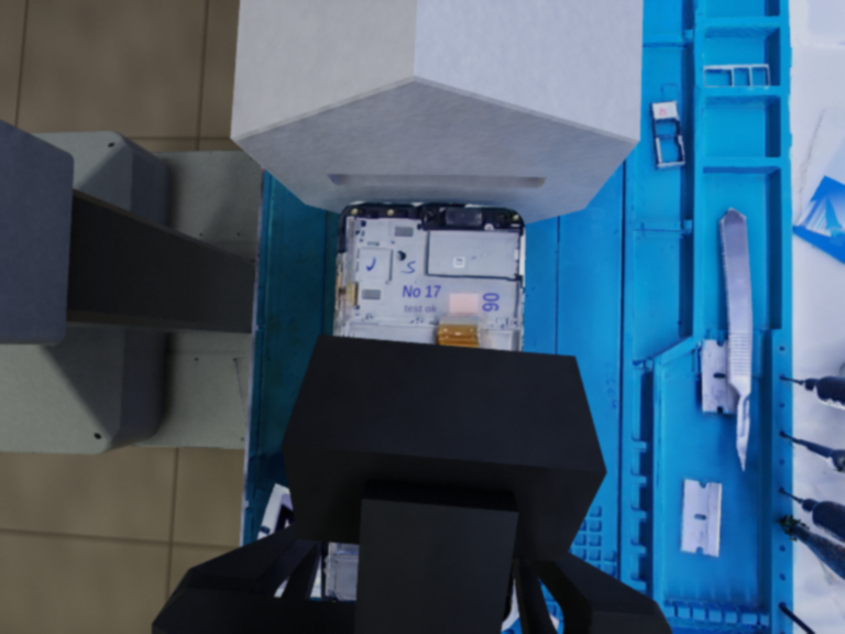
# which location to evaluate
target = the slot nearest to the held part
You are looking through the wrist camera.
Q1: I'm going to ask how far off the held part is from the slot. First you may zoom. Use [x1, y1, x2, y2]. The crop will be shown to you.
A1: [260, 110, 610, 460]
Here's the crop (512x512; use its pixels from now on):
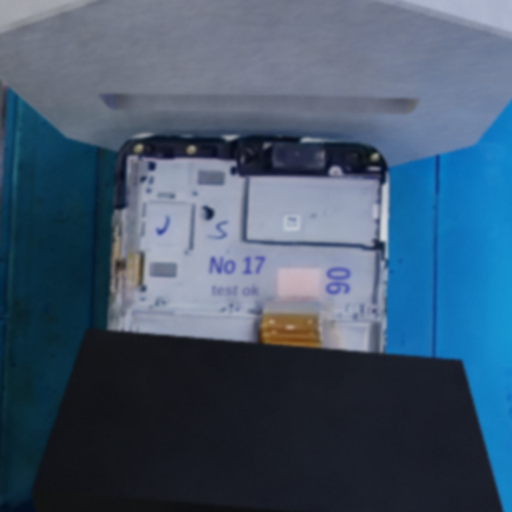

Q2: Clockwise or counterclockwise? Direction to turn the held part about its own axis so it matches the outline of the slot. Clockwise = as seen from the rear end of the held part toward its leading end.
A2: counterclockwise

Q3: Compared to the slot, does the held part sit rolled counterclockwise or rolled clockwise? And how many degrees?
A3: 5° clockwise

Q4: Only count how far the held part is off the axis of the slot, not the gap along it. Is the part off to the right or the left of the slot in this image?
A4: The left

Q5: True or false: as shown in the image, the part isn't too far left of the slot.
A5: False

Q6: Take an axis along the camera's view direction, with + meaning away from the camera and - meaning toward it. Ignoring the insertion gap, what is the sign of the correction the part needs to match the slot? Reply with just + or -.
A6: -

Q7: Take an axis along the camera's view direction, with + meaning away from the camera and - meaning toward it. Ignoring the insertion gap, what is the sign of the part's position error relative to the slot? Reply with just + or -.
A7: +

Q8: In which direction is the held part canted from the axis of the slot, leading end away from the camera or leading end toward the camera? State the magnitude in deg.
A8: 0°
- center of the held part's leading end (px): (252, 137)
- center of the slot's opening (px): (256, 103)
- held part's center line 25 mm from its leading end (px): (248, 227)
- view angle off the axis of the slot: 71°
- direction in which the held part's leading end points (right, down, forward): [0.04, -1.00, 0.05]
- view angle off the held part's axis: 74°

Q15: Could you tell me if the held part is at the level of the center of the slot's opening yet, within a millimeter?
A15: no
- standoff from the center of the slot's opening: 4 mm
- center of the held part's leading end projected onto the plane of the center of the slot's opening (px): (253, 123)
